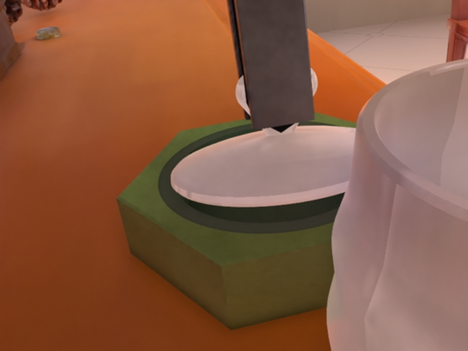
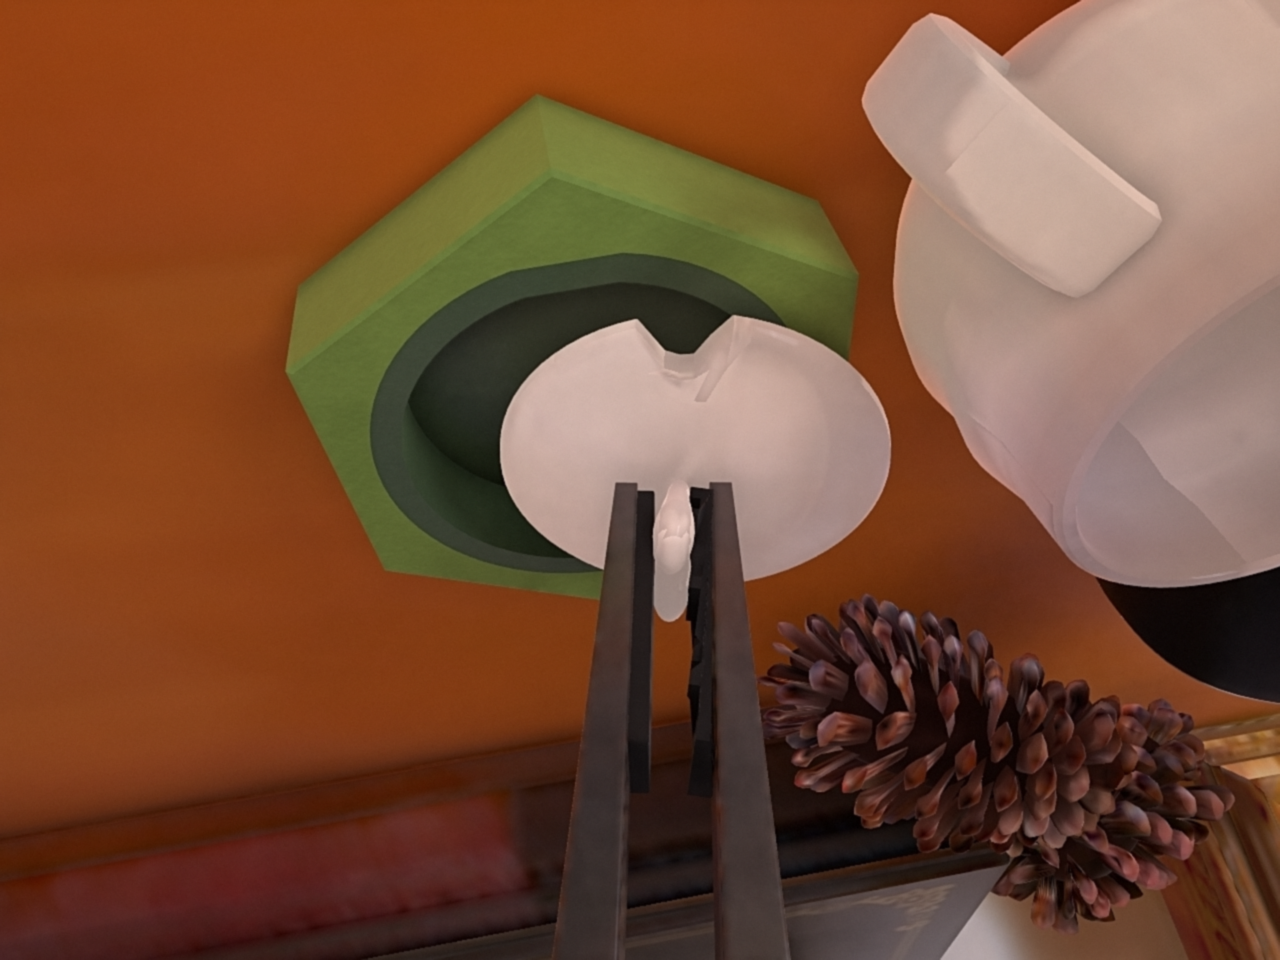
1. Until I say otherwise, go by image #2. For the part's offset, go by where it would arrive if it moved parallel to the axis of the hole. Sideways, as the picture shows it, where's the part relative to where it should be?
Too far right
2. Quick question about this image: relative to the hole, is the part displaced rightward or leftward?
It's displaced rightward.
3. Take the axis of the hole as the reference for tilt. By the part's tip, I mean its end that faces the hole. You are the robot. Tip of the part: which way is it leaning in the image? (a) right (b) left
a
